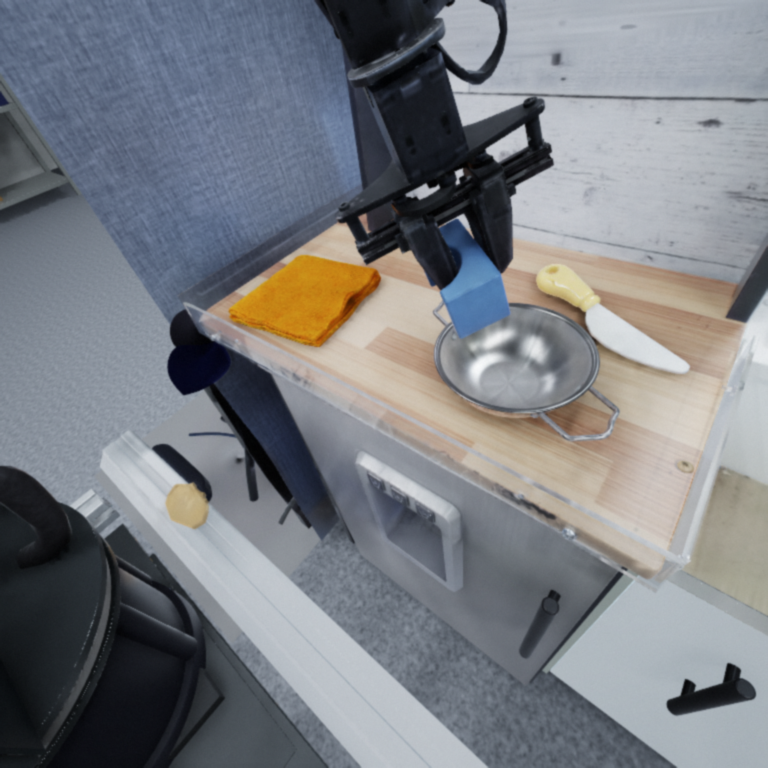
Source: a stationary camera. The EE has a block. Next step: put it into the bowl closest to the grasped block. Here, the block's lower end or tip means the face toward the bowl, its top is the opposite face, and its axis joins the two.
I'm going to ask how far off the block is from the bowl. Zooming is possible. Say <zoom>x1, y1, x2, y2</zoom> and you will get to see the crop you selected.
<zoom>270, 100, 690, 520</zoom>
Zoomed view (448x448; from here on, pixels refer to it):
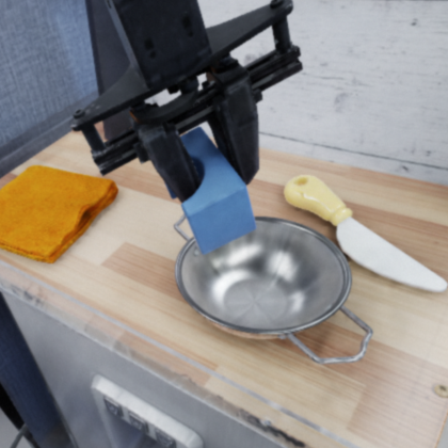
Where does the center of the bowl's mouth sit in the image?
(259, 268)
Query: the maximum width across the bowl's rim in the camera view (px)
165 px
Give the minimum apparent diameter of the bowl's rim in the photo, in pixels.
107 px
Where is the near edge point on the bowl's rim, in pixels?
(259, 328)
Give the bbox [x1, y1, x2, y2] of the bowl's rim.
[180, 220, 345, 328]
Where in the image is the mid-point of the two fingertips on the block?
(217, 188)
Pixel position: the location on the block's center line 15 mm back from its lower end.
(201, 188)
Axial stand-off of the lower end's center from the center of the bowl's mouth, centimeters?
3.7 cm
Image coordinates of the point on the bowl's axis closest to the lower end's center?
(265, 216)
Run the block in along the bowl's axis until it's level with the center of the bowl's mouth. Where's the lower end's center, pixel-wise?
(208, 259)
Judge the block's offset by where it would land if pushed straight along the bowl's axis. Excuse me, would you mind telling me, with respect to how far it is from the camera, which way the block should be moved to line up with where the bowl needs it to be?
Nearer the camera
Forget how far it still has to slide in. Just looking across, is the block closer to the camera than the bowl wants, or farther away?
farther away
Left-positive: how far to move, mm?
-29 mm
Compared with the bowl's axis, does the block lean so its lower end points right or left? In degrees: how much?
right, 14°
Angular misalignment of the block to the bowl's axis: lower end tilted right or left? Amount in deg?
right, 14°
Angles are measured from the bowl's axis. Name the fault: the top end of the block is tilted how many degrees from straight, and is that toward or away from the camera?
10 degrees toward the camera
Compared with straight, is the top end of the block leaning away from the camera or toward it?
Toward
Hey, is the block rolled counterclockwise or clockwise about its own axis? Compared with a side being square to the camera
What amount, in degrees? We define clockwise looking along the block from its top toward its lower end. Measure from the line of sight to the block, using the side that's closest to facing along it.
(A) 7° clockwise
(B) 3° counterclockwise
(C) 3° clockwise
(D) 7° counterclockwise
D
